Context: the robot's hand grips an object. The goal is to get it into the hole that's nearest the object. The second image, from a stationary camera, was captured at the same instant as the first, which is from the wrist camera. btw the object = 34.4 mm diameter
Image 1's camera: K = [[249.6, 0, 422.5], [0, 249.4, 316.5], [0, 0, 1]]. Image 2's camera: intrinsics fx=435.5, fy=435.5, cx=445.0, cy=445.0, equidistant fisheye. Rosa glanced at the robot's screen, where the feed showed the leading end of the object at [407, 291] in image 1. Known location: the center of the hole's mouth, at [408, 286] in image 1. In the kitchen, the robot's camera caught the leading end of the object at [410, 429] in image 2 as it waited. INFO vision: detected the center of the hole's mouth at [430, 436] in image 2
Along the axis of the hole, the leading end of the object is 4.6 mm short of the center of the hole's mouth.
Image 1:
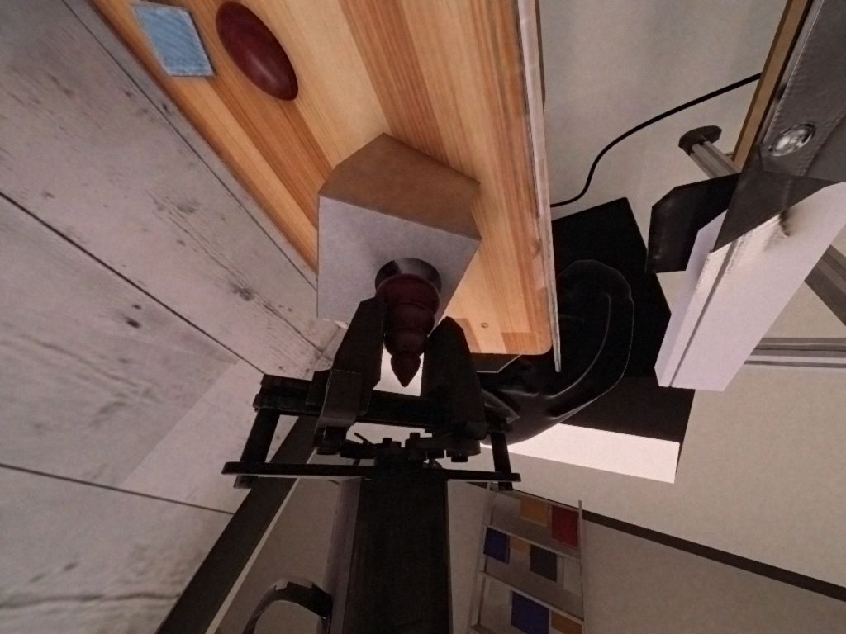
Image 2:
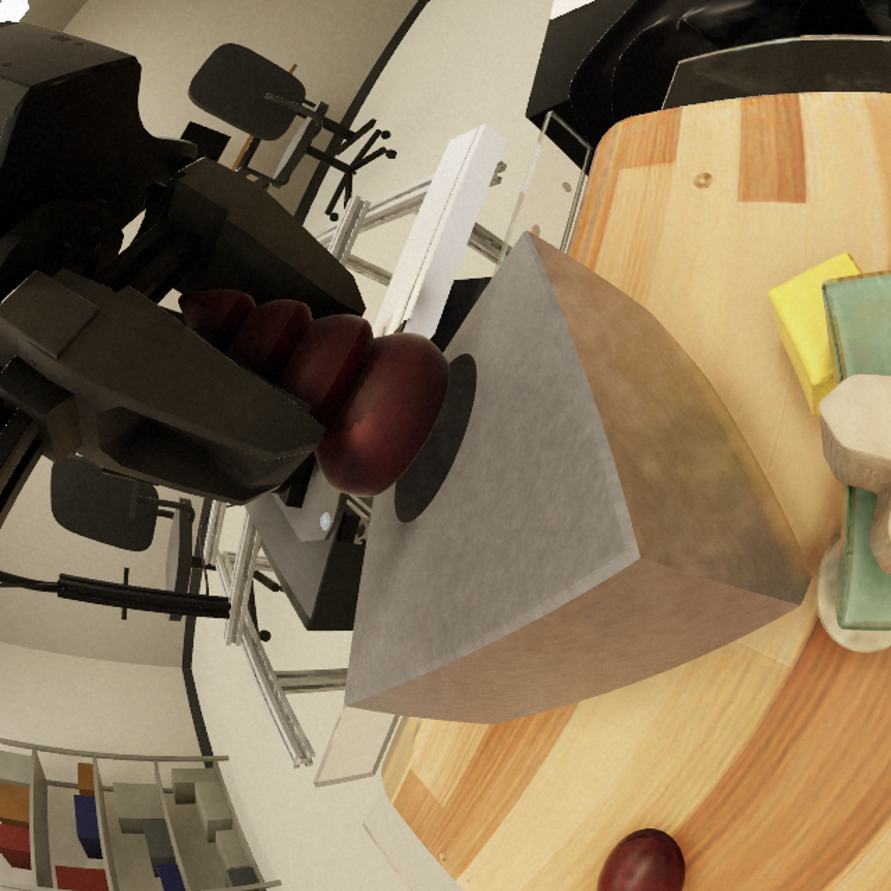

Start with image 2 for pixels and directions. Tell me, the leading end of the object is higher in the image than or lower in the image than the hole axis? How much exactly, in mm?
0.4 mm lower
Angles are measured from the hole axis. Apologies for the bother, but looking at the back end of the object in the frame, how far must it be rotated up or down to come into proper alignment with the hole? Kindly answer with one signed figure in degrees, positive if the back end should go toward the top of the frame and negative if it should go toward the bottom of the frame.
-8°
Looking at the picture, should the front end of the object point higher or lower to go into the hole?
higher
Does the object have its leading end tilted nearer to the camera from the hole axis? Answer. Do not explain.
no
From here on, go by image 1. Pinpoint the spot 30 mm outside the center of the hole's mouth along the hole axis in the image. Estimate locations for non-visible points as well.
[407, 326]
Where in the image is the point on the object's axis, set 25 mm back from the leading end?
[406, 330]
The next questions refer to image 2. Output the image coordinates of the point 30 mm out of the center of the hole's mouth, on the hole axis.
[292, 381]
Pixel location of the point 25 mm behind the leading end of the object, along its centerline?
[300, 367]
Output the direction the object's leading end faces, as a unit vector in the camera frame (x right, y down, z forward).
[0.80, 0.46, 0.39]
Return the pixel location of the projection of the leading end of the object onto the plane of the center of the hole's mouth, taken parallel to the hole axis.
[430, 438]
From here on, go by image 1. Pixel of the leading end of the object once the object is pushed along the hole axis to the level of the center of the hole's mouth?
[407, 286]
